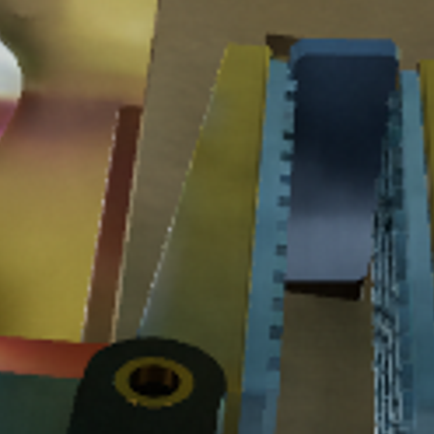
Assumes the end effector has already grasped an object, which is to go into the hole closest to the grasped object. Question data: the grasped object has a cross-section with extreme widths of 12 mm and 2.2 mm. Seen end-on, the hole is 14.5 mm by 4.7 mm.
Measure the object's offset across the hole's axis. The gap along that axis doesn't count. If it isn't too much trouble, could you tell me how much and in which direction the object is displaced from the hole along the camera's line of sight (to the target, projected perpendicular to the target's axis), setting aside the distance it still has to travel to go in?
6.7 mm toward the camera

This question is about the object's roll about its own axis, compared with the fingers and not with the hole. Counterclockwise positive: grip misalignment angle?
+8°

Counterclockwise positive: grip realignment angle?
-8°

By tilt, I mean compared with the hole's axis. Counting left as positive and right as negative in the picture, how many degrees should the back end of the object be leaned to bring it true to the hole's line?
-4°

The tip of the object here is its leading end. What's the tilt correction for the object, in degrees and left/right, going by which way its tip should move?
4° left

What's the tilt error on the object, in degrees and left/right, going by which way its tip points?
4° right

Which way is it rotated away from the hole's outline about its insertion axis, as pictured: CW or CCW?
CCW

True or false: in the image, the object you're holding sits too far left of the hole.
False
